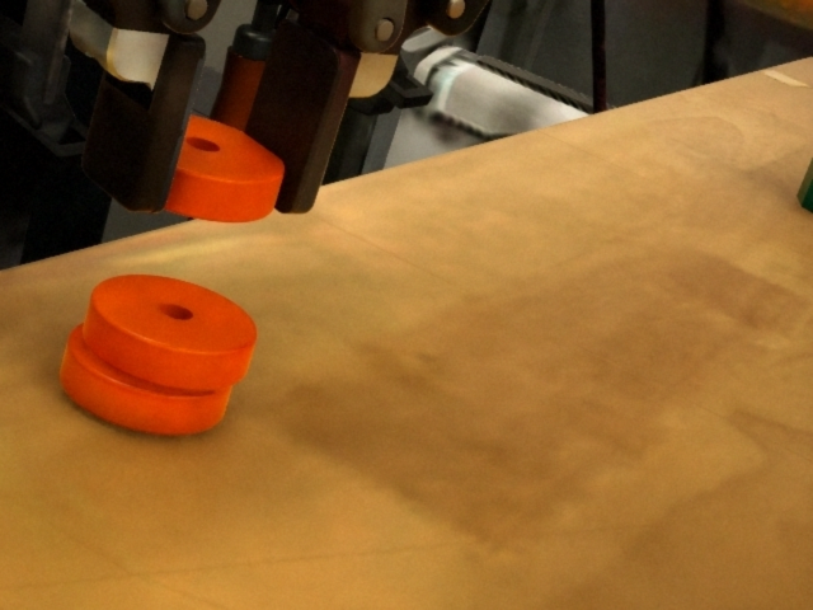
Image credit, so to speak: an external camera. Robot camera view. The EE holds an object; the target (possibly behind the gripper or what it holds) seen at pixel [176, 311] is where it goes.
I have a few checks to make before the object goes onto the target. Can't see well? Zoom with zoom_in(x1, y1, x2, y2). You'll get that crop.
zoom_in(0, 70, 340, 410)
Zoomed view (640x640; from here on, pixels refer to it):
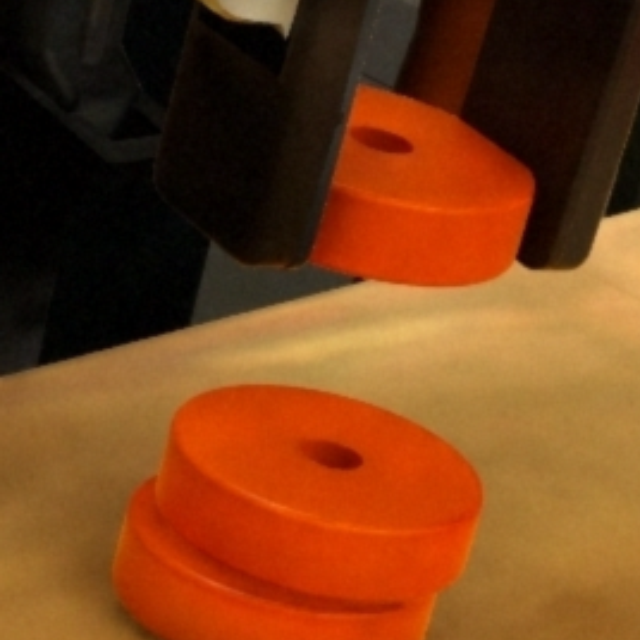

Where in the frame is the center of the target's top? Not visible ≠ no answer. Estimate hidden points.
(331, 453)

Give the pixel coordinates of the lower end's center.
(354, 221)

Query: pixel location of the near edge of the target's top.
(314, 518)

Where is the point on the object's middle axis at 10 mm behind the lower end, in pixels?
(377, 139)

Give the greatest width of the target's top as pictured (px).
323 px

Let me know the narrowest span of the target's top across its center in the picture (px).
127 px

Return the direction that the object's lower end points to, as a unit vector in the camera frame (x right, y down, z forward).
[-0.30, 0.88, 0.37]

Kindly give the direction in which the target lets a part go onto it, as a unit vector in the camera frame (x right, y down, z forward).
[-0.29, 0.89, 0.36]

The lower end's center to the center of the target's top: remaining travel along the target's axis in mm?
27.6 mm

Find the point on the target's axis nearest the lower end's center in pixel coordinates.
(390, 235)

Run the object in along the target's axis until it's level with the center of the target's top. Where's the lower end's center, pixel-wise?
(296, 438)

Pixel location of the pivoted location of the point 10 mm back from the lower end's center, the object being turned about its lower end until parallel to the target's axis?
(376, 139)

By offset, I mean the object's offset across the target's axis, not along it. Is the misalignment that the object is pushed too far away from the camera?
Yes

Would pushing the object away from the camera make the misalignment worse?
Yes

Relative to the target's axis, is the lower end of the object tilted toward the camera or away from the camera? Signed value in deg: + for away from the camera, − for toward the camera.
1

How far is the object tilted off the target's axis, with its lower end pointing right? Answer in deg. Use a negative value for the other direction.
0

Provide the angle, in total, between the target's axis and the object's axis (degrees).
1°
